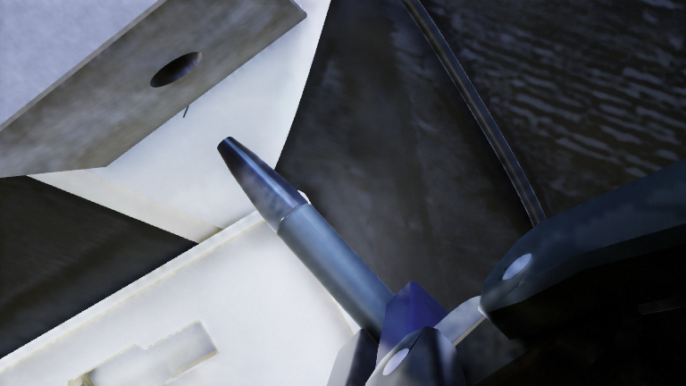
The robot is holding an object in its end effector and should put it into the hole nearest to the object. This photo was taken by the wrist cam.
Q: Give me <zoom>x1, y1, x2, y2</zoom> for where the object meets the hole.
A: <zoom>0, 0, 370, 370</zoom>
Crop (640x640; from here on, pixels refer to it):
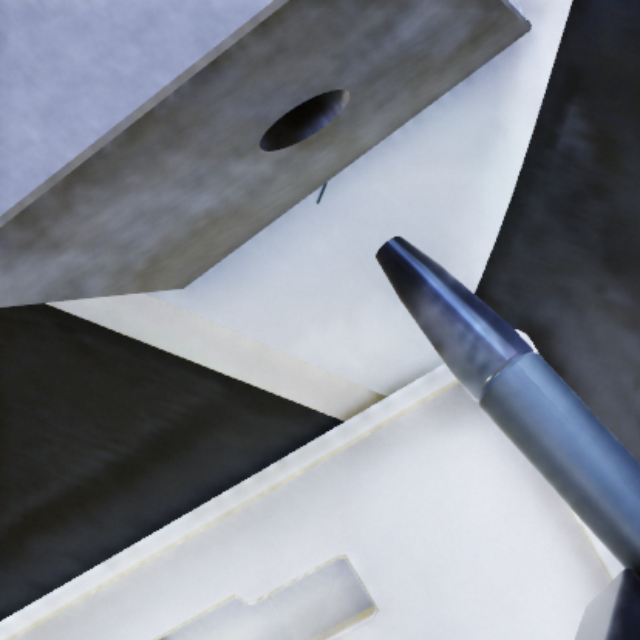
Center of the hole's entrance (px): (305,121)
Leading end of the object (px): (388,247)
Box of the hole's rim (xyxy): [259, 89, 349, 151]
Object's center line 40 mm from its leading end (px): (614,495)
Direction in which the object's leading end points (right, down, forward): [-0.67, -0.71, 0.19]
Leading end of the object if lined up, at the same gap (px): (393,249)
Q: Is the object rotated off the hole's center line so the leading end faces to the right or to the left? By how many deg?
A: Left, 7.6 degrees
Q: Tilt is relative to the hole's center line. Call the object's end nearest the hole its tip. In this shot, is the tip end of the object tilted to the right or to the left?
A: It's tilted to the left.
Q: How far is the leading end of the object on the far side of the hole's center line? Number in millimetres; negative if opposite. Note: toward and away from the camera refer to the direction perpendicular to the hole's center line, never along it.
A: -3
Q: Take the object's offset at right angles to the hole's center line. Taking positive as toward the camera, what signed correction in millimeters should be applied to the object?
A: -3 mm
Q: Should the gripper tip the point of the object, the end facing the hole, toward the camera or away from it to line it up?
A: Toward the camera
